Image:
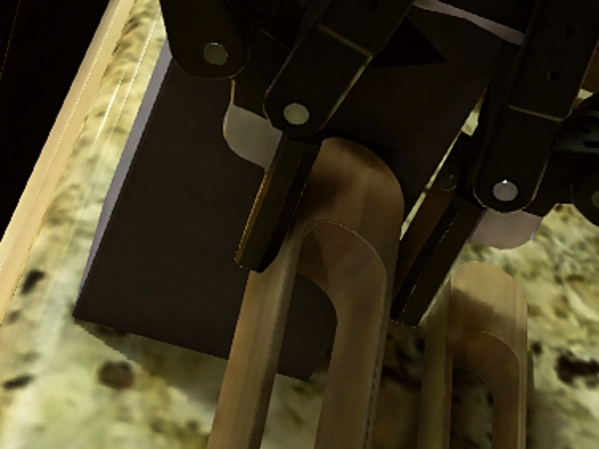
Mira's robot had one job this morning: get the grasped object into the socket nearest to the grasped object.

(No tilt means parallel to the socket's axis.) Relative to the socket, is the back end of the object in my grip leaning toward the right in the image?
No
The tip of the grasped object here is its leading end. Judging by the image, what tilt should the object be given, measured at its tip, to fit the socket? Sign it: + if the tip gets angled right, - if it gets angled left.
-4.0°
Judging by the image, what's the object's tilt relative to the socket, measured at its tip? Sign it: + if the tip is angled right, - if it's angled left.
4.0°
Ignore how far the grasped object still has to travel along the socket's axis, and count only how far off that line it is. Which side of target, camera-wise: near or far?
Near.
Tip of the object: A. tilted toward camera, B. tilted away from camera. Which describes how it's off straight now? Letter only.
B
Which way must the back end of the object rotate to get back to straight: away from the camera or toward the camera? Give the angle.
Away from the camera, 1.7°
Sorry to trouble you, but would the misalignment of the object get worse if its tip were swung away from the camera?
Yes
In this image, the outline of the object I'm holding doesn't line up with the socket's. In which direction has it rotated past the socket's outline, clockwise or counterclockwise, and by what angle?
Clockwise, 12.5°.
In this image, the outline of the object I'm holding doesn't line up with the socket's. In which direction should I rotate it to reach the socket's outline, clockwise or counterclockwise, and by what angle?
Counterclockwise, 12.5°.
